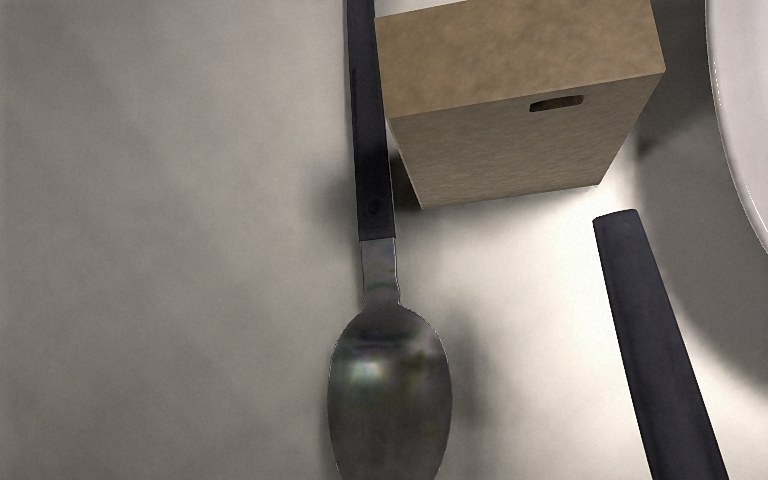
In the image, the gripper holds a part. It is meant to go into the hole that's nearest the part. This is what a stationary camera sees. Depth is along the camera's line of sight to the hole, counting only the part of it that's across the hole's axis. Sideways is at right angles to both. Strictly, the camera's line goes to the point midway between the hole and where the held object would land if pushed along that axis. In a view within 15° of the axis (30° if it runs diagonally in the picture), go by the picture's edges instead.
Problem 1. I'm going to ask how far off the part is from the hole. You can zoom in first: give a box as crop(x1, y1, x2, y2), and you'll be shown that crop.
crop(408, 50, 768, 410)
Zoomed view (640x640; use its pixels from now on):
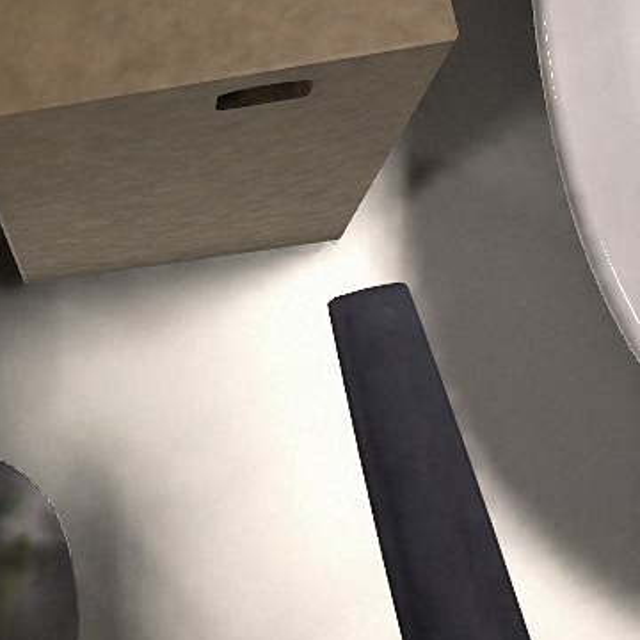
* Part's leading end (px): [365, 289]
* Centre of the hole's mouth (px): [264, 94]
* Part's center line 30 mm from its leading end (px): [436, 544]
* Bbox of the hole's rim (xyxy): [215, 80, 313, 110]
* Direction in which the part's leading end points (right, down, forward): [-0.09, -0.91, 0.41]
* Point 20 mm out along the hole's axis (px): [292, 245]
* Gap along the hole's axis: 27.2 mm
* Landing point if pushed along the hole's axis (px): [322, 78]
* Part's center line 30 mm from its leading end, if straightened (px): [417, 551]
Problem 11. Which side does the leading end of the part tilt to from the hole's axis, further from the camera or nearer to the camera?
Further
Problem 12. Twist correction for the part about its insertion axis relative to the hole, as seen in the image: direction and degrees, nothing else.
clockwise 11.9°
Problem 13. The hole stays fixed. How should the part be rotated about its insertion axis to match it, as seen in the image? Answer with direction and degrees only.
clockwise 11.9 degrees
